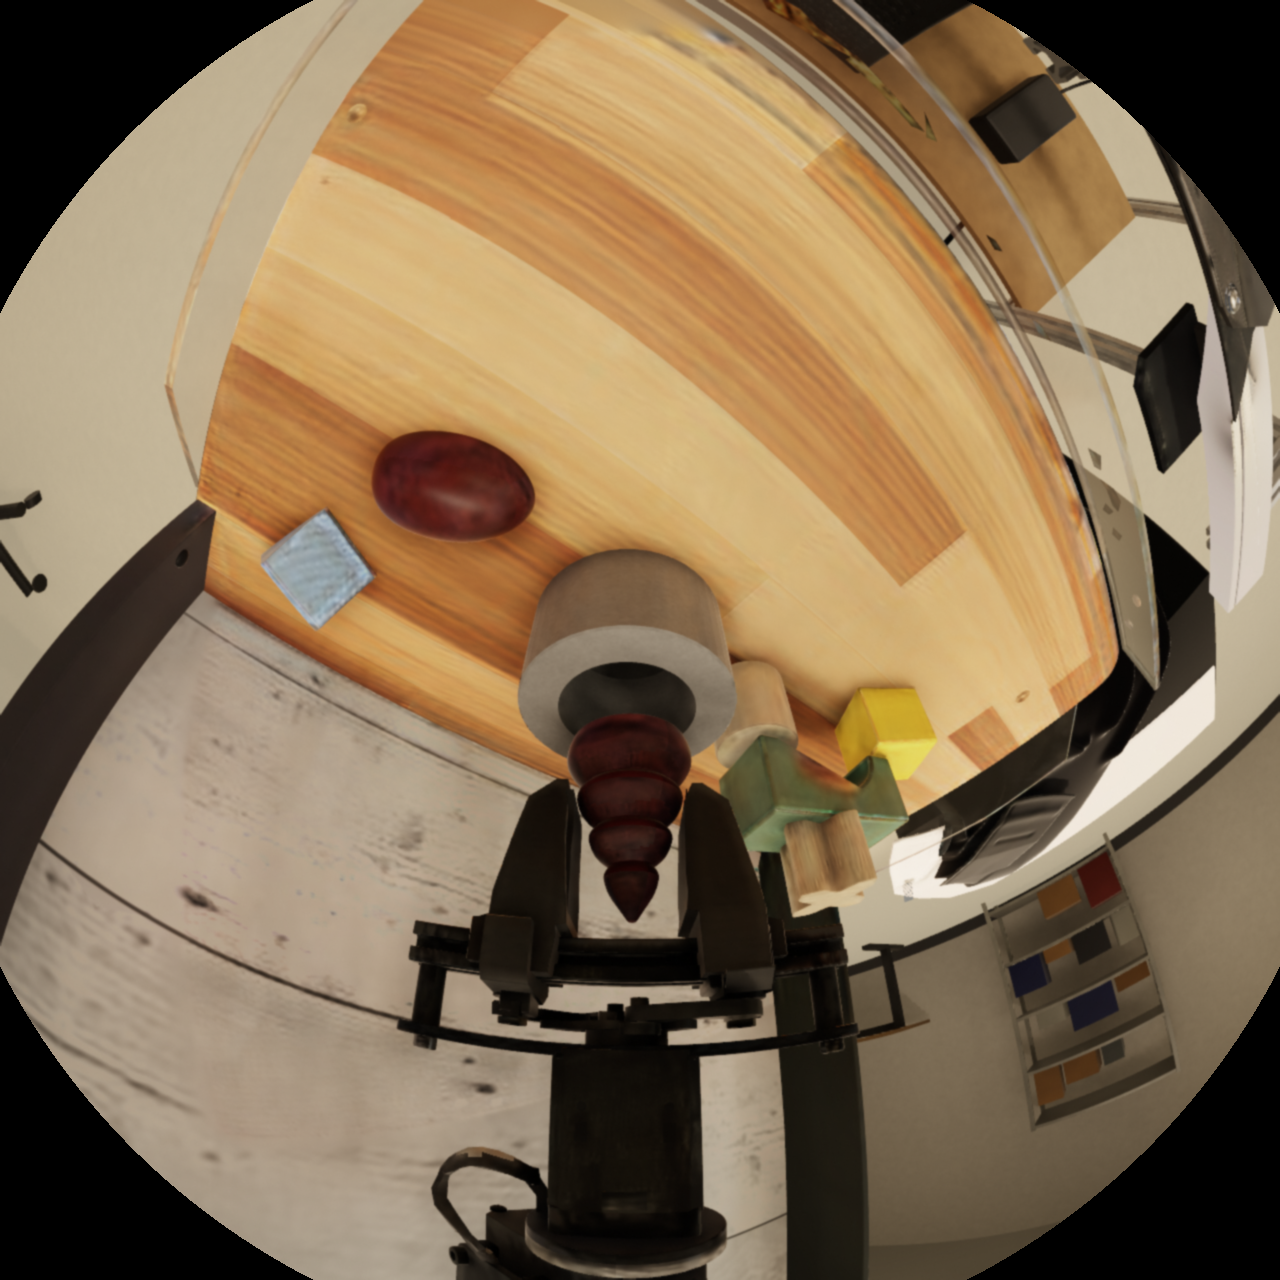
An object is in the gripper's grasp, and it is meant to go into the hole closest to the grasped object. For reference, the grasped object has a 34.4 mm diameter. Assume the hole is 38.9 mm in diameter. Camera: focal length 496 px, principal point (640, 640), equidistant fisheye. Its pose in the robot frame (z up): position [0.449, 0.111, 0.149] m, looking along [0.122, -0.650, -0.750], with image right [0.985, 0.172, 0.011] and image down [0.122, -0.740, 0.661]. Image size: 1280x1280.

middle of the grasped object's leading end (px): (629, 740)
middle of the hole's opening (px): (627, 711)
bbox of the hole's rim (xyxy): [557, 662, 696, 751]
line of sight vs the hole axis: 50 degrees
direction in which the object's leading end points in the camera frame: [-0.02, -0.71, 0.70]
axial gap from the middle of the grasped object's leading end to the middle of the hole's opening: 5 mm
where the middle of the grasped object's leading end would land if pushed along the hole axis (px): (629, 727)
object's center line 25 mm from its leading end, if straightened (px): (628, 817)
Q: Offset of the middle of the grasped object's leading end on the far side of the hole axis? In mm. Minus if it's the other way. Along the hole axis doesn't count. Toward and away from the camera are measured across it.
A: 7
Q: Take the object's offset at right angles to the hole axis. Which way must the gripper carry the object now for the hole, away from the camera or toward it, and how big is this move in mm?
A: Toward the camera, 7 mm.
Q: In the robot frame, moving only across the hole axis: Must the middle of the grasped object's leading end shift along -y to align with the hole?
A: no
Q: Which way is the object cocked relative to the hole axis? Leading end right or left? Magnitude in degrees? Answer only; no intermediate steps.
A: 1 degree left
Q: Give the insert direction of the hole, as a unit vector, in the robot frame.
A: [0.00, 0.00, -1.00]
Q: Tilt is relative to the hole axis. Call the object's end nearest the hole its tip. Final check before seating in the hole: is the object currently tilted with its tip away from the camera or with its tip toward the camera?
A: It is tilted with its tip 4° toward the camera.
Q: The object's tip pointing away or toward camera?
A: toward
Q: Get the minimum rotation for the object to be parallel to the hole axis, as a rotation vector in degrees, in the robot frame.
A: [-4, -1, 0]
